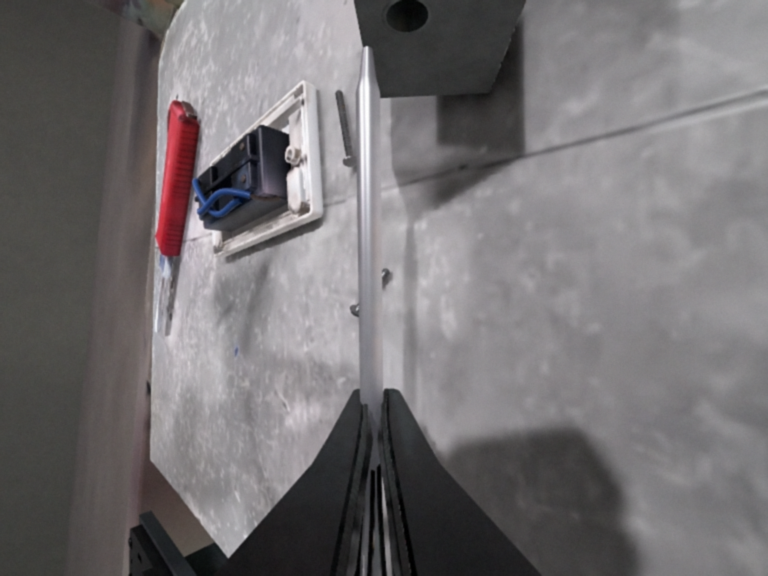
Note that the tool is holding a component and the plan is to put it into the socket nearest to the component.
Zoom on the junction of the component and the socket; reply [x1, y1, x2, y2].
[250, 0, 450, 200]
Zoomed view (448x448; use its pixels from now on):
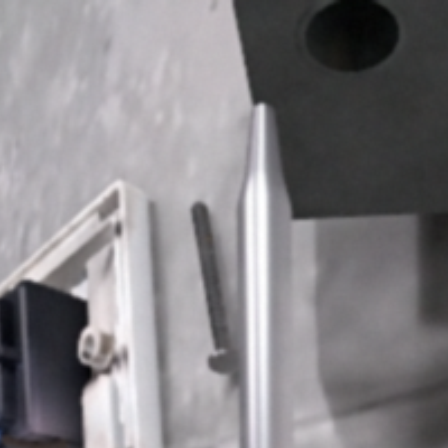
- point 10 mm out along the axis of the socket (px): [352, 131]
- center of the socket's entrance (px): [352, 37]
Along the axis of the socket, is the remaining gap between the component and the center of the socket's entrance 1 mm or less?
no
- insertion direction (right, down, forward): [-0.01, -1.00, 0.02]
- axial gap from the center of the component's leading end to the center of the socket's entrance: 7 mm
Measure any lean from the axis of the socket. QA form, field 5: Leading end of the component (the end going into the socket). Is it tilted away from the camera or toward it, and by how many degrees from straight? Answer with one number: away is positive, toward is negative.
-4.4°
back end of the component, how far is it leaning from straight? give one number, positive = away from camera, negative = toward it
+4.4°
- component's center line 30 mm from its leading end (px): [266, 401]
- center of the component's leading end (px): [262, 110]
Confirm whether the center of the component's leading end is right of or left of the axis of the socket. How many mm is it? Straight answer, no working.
left, 9 mm
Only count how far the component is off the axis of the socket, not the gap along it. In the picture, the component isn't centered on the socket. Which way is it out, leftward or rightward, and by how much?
Leftward, 9 mm
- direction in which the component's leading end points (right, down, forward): [-0.01, -1.00, -0.05]
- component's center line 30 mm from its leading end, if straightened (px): [264, 395]
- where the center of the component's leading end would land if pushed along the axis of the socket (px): [262, 40]
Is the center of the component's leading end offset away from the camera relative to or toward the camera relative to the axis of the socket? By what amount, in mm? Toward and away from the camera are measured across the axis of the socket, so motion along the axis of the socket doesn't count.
0 mm
